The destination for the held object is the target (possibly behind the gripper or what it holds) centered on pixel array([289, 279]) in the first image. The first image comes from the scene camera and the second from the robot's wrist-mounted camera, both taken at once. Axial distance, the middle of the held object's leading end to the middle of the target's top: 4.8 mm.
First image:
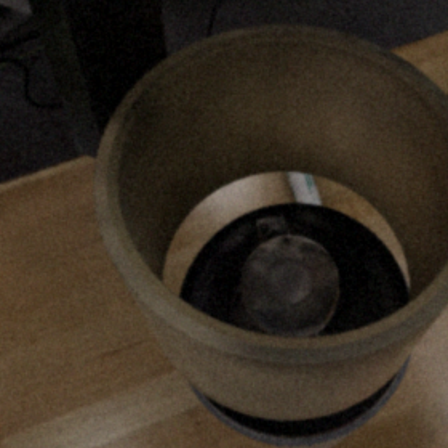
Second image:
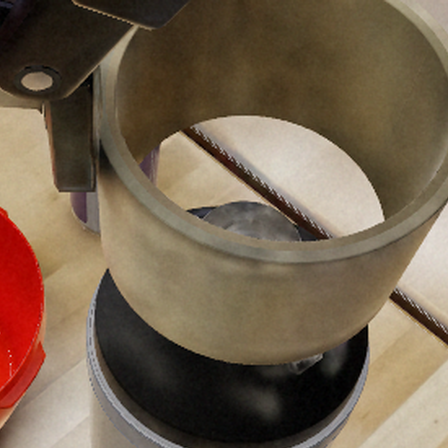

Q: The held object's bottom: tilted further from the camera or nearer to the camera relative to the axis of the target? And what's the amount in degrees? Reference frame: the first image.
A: nearer, 5.1°
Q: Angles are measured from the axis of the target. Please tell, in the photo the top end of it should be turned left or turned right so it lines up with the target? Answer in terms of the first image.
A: left
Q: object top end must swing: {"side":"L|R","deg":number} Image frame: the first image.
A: {"side":"L","deg":5.5}
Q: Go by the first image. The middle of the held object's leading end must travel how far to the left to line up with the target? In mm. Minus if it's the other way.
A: 0
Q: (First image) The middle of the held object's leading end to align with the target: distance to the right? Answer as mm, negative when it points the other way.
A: 0
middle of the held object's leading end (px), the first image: x=288, y=276
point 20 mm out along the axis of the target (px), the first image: x=284, y=252
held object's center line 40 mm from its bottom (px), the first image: x=296, y=187
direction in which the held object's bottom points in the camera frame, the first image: [-0.08, 0.45, 0.89]
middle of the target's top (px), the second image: x=249, y=240
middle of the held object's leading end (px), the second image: x=251, y=225
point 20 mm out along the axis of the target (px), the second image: x=263, y=182
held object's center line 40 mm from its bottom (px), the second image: x=276, y=113
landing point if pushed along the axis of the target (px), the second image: x=248, y=238
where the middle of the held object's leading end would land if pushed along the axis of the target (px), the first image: x=289, y=282
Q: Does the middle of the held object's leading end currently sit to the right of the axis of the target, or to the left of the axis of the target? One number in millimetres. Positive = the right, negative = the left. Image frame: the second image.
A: 0
